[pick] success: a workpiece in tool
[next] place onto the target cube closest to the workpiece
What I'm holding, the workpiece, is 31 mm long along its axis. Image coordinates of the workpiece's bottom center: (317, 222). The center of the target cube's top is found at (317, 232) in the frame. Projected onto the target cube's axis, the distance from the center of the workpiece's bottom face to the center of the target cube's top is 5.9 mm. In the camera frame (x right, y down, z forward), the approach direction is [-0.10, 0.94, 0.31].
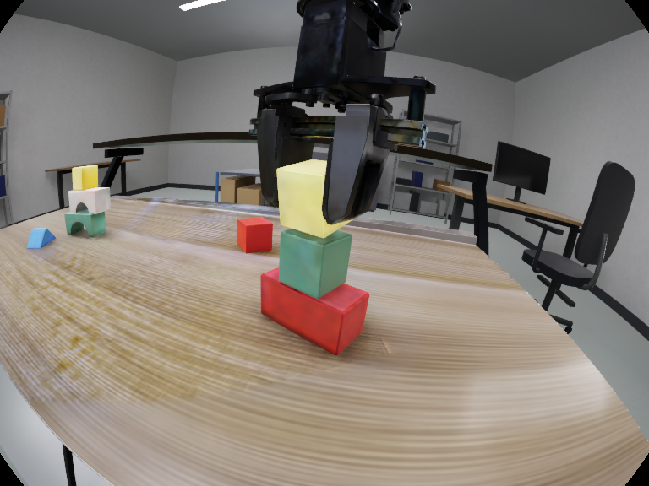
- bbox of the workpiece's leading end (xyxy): [280, 209, 354, 239]
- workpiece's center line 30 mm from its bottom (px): (316, 167)
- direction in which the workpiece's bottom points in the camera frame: [0.01, 0.88, 0.47]
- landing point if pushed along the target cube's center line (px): (316, 232)

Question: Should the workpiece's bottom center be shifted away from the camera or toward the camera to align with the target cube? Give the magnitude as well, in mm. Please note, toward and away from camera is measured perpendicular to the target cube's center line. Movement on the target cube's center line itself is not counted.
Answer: away, 0.6 mm

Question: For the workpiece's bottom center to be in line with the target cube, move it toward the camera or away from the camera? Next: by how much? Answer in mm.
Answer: away, 0.6 mm

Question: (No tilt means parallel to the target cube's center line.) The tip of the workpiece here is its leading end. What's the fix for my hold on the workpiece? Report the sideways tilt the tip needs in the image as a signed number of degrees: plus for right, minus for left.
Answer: -6°

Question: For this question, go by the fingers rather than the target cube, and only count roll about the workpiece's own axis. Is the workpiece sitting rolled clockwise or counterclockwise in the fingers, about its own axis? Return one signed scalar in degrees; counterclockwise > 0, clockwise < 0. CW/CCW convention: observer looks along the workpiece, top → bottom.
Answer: 0

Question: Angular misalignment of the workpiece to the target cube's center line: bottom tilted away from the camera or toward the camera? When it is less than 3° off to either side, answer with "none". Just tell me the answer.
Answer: away

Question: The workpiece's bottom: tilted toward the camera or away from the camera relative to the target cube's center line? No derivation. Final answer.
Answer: away
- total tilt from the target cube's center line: 11°
